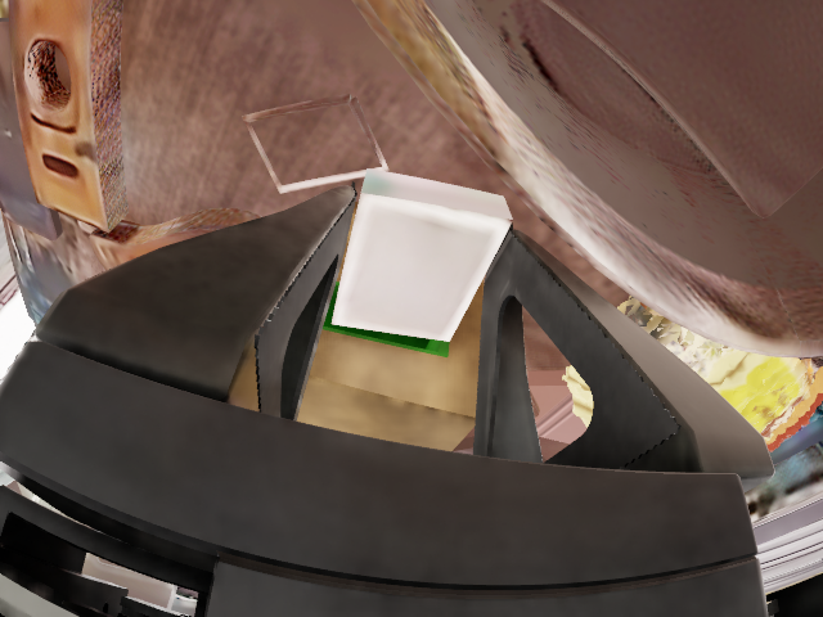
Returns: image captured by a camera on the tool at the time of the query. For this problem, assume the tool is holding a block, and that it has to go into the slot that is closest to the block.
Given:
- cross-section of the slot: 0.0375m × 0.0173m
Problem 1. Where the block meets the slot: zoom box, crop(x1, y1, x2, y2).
crop(290, 110, 540, 360)
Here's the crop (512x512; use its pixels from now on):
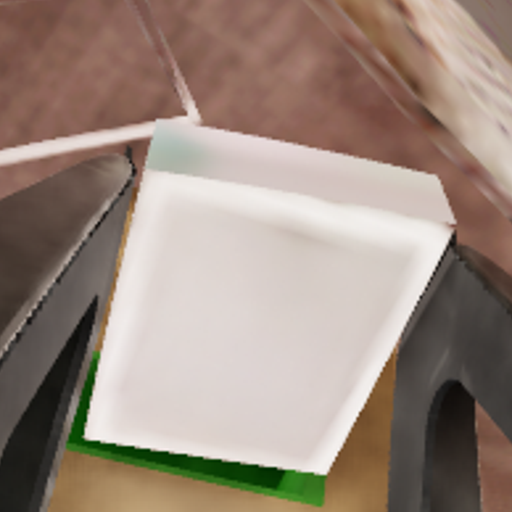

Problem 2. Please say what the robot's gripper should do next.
Tilt the block's rear end 3.7 degrees toward the viewer, pivoting on its leading end. Roll it 6.3 degrees clockwise, as seen from its rear end. Shift the block 3.3 mm to the left. Then slide it straight in.

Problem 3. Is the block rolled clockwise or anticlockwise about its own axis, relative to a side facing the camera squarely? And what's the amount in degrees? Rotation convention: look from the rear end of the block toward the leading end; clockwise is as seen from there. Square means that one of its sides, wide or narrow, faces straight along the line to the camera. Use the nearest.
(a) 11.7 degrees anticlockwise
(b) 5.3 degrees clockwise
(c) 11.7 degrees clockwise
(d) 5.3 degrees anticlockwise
a
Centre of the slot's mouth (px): (184, 428)
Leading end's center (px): (208, 426)
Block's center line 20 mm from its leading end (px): (246, 323)
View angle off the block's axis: 45.1 degrees
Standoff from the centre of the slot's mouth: 2.0 mm
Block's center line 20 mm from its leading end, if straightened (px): (243, 328)
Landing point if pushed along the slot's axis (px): (205, 435)
